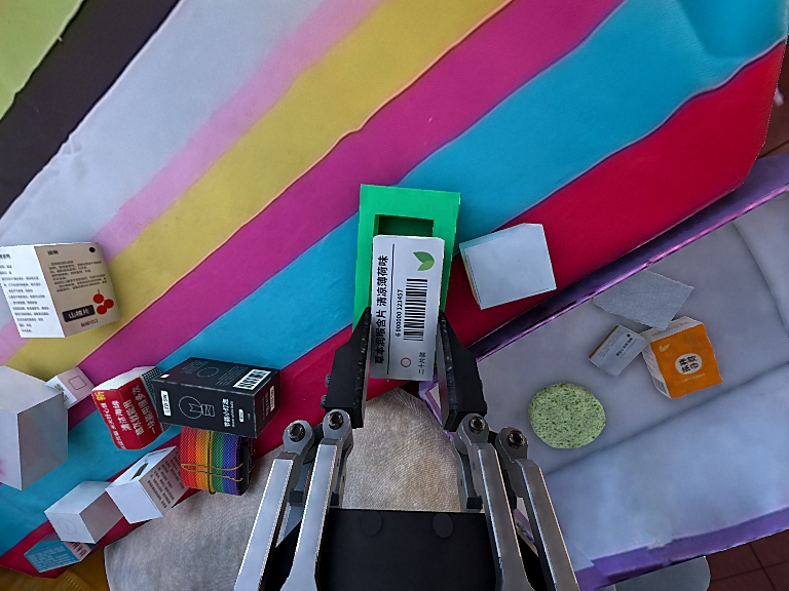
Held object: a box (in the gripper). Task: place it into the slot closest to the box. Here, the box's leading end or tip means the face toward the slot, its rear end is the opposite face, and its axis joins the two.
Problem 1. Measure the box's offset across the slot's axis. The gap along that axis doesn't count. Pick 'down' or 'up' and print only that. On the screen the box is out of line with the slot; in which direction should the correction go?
up
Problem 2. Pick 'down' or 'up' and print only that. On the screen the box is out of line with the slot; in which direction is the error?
down
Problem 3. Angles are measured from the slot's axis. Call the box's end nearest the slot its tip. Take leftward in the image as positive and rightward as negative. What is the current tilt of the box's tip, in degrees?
5°
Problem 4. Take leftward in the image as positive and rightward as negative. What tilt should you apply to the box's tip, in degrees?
-5°
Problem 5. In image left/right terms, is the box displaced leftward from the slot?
No
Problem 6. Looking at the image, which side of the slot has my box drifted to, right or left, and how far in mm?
Right, 4.8 mm
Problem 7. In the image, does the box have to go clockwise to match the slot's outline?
Yes.
